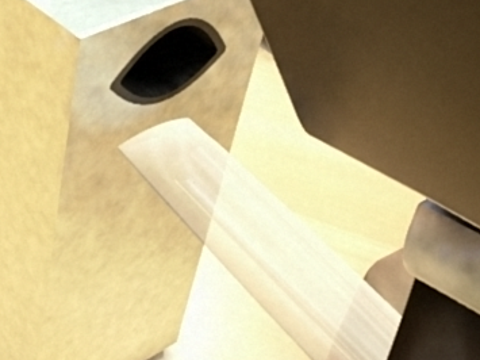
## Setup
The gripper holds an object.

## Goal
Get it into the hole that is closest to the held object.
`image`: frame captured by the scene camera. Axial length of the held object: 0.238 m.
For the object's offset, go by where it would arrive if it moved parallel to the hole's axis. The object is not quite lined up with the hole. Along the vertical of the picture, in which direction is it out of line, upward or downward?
Downward
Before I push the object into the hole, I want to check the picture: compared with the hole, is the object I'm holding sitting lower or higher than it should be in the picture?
lower
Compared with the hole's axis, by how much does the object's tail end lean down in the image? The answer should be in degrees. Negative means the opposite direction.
+7
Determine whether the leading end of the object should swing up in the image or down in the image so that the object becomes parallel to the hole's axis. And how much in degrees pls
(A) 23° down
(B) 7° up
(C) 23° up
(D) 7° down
D
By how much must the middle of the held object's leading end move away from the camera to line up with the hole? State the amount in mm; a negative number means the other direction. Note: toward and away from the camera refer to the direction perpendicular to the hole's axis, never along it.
-1.8
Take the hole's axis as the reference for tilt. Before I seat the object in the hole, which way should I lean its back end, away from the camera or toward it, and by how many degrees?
Toward the camera, by 7 degrees.
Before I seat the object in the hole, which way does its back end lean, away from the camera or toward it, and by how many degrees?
Away from the camera, by 7 degrees.
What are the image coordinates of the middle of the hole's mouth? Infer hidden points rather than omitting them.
(171, 62)
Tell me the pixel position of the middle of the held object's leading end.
(154, 131)
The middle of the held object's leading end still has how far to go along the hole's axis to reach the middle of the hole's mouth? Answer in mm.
3.2 mm
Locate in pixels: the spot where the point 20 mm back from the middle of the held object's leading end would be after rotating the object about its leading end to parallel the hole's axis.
(262, 214)
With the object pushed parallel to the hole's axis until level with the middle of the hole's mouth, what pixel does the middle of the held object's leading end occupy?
(138, 119)
